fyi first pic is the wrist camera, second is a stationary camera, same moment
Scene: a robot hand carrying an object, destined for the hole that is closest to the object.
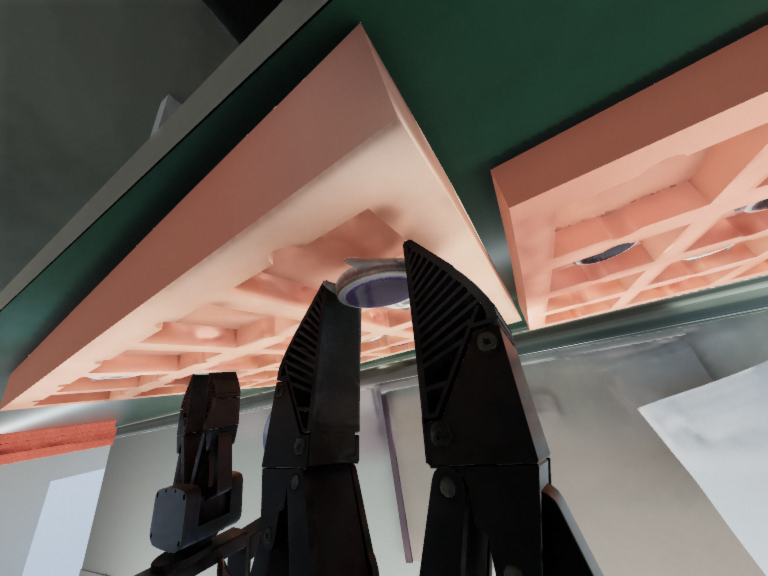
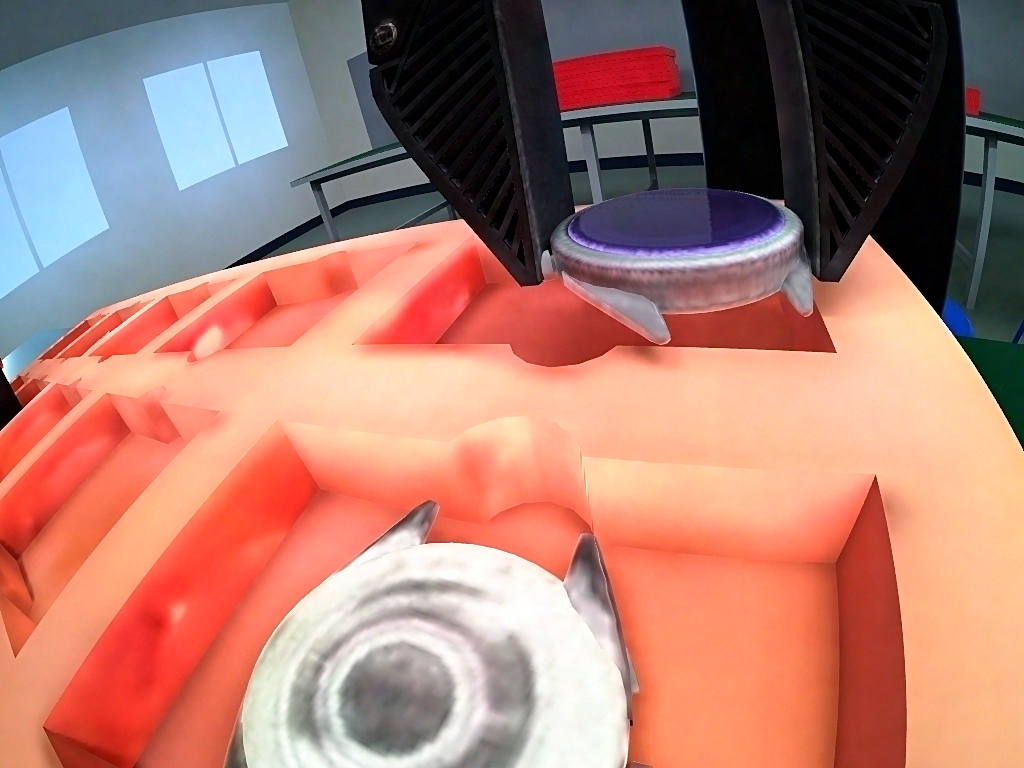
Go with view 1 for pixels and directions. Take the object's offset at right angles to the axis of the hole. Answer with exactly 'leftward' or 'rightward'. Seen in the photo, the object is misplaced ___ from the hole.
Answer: rightward
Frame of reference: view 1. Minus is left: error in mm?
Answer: 20 mm
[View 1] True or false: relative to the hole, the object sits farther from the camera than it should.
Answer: False
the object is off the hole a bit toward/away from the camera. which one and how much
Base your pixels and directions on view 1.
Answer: toward, 3 mm
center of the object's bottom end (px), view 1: [379, 275]
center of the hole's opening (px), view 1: [338, 278]
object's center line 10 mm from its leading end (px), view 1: [382, 294]
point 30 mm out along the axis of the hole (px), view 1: [344, 338]
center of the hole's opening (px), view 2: [592, 267]
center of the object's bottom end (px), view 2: [679, 270]
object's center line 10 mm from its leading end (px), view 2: [675, 214]
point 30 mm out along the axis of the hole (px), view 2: [565, 116]
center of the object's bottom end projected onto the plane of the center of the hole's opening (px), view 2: [680, 284]
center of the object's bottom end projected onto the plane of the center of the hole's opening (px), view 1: [378, 270]
